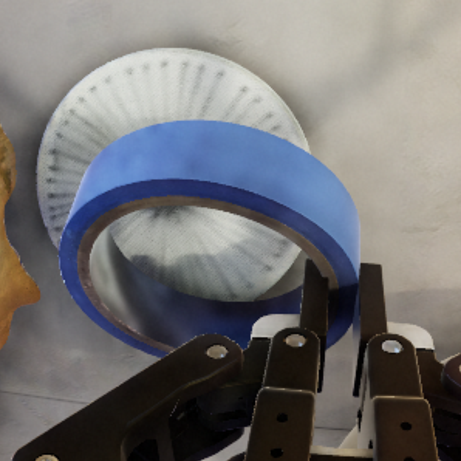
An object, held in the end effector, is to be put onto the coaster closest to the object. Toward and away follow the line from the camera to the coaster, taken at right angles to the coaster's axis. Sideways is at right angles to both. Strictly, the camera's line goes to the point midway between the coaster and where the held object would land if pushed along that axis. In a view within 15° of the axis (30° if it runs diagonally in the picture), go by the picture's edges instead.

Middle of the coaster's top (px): [169, 194]
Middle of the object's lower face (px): [216, 234]
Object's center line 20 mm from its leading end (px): [206, 283]
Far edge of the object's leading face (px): [172, 304]
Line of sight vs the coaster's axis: 22°
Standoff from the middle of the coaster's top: 21.8 mm
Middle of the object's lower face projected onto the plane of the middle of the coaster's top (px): [223, 211]
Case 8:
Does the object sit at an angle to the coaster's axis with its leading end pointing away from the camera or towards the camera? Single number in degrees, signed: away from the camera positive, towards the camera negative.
-24
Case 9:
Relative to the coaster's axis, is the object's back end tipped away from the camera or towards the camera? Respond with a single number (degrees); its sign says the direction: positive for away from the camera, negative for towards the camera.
24
